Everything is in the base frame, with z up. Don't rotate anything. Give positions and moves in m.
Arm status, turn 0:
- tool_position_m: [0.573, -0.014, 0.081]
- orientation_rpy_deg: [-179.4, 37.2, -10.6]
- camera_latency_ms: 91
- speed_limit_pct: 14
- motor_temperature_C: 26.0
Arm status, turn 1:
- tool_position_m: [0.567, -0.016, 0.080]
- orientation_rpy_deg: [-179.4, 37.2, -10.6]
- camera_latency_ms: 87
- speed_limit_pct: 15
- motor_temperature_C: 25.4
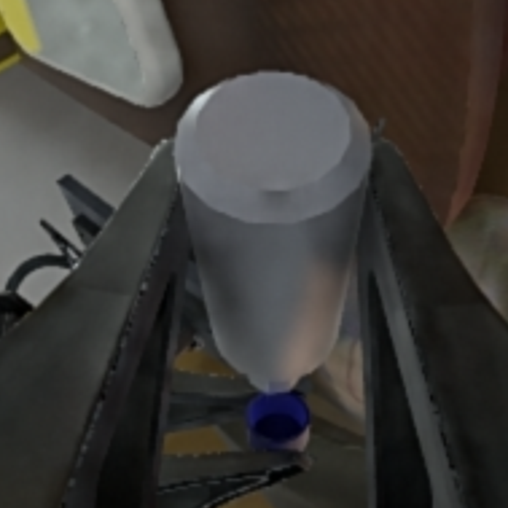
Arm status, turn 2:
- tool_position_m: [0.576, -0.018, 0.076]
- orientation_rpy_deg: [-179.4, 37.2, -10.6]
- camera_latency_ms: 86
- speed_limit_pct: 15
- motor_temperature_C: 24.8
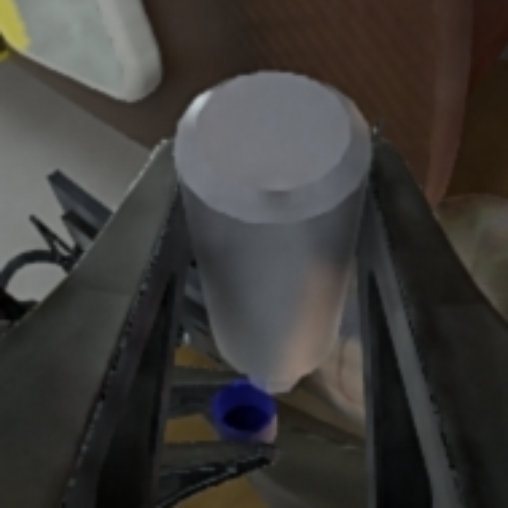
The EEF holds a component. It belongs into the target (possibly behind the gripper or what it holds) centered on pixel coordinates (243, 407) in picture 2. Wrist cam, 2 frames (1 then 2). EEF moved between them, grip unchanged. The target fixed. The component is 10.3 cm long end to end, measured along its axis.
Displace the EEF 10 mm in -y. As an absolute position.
[0.576, -0.028, 0.076]
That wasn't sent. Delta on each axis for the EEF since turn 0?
[0.003, -0.004, -0.005]
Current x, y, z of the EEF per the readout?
[0.576, -0.018, 0.076]
